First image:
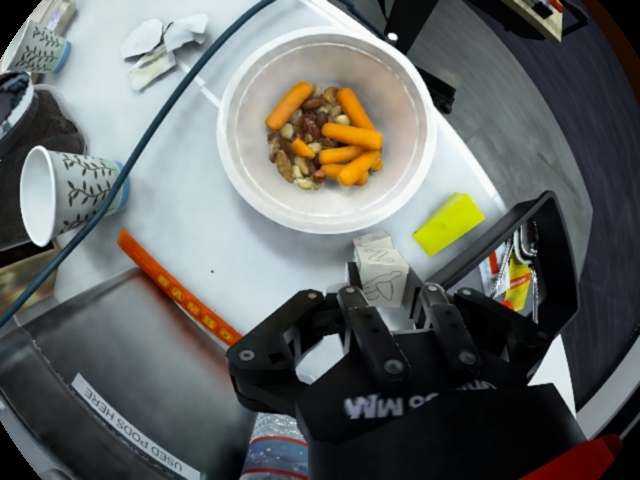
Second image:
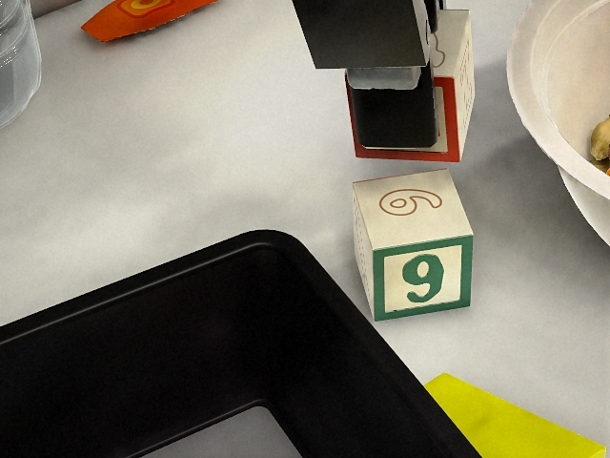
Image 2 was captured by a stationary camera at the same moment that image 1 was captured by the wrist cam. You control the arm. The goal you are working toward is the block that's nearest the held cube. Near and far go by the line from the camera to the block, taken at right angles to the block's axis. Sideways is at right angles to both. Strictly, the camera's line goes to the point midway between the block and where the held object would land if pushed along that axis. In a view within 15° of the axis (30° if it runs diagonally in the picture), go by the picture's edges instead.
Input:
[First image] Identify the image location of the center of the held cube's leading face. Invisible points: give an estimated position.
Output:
(373, 267)
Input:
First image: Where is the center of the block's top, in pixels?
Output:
(377, 258)
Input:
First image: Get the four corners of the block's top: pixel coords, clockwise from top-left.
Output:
(354, 247), (391, 235), (399, 269), (364, 280)
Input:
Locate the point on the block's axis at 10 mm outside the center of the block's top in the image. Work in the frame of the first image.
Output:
(379, 262)
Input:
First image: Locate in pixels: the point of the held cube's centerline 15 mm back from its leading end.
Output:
(377, 276)
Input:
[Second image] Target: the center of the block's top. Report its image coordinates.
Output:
(411, 207)
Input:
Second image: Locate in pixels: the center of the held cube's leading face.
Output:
(416, 125)
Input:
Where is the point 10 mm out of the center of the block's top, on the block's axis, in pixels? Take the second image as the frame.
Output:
(411, 181)
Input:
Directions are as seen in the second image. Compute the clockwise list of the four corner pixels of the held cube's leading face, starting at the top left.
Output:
(375, 90), (475, 93), (460, 163), (355, 158)
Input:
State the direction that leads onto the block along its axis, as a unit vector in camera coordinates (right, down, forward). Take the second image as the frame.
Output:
[0.05, 0.74, 0.68]
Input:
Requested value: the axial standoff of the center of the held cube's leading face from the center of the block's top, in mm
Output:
24.7
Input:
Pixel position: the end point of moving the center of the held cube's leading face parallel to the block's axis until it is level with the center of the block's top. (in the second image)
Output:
(416, 191)
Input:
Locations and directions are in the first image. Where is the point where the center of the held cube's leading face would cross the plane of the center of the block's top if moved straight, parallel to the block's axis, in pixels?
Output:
(368, 257)
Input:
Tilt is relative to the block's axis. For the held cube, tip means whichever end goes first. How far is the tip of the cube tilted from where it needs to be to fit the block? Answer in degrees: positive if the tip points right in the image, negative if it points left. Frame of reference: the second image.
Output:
+5°
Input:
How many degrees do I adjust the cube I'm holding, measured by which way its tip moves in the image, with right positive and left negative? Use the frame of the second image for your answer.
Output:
-5°
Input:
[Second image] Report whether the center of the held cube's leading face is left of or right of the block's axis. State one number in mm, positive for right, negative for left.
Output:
1.4
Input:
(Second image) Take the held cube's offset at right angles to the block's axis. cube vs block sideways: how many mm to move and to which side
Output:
1.4 mm, left
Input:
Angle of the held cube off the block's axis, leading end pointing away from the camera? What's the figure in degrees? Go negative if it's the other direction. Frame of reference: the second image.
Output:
1
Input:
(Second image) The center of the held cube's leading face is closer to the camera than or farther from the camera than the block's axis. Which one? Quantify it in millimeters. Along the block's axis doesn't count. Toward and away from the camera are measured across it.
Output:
7.2 mm farther
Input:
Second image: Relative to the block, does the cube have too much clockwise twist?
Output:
Yes.
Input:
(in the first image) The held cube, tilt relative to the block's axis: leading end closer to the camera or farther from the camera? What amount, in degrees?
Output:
5° closer
